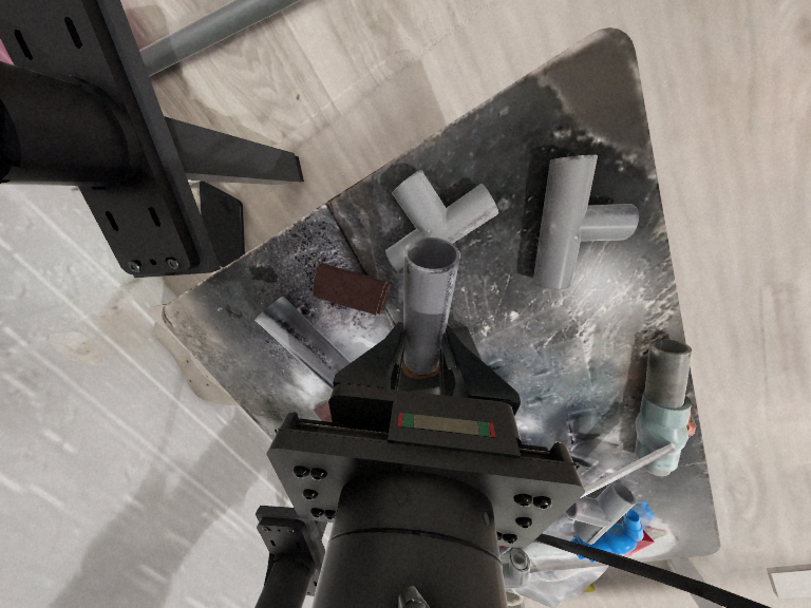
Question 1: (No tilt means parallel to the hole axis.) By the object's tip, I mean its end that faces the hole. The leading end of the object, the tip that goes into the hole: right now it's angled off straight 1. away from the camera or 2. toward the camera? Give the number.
1
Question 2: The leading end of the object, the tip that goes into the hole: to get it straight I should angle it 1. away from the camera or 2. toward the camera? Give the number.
2
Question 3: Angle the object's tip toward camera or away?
toward
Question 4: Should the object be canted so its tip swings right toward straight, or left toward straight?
Right
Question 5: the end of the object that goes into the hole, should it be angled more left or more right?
right
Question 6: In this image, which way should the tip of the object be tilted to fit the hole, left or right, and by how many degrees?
Right, 9 degrees
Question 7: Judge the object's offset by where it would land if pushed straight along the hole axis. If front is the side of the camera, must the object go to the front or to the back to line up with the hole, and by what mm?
To the back, 4.7 mm.
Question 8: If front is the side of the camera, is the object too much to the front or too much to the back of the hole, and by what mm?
Too much to the front, 4.7 mm.
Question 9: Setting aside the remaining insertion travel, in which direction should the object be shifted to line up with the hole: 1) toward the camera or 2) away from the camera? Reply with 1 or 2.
2
